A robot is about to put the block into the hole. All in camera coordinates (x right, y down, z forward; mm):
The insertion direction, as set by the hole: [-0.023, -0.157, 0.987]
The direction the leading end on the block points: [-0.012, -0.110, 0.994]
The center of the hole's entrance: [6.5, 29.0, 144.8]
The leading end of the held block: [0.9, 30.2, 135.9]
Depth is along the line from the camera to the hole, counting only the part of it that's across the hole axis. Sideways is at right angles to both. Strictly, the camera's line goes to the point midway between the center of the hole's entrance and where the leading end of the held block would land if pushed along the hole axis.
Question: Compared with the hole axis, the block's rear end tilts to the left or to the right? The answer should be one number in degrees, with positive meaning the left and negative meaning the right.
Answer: 0
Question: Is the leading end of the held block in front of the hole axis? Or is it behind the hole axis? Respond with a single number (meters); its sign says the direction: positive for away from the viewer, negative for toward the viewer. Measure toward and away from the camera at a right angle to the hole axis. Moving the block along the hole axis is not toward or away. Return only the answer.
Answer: -0.001
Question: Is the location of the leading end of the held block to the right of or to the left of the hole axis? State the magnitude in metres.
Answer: 0.006 m left
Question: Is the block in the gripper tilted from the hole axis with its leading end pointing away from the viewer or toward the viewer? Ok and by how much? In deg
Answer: 3 deg away
